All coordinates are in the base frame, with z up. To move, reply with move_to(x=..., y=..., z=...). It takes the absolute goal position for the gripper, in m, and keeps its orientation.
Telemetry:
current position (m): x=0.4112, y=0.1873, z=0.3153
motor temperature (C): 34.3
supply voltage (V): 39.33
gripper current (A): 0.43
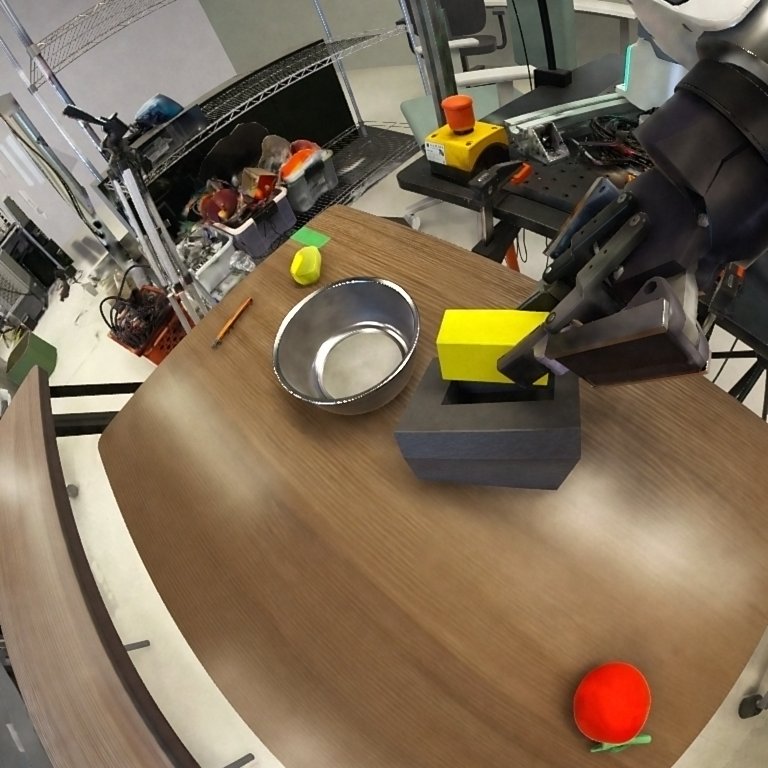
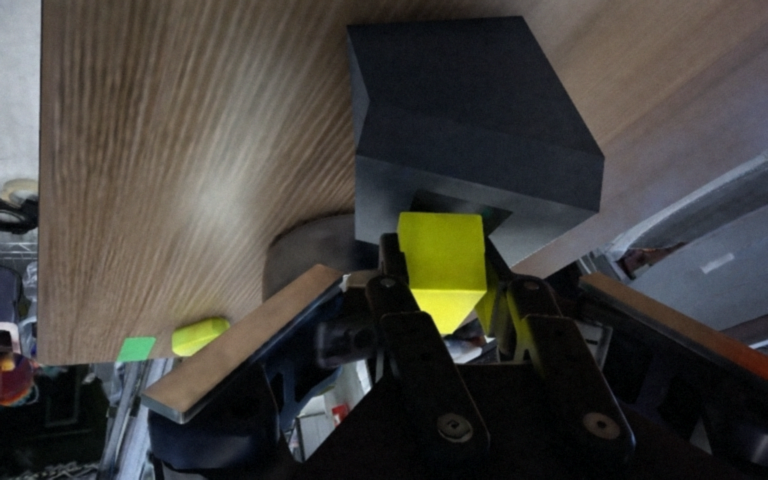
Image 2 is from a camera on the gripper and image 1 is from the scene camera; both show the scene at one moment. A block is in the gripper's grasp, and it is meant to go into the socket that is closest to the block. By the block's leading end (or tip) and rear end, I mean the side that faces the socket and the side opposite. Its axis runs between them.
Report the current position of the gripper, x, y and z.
x=0.4112, y=0.1873, z=0.3153

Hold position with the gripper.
move_to(x=0.4112, y=0.1873, z=0.3153)

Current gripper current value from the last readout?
0.43 A
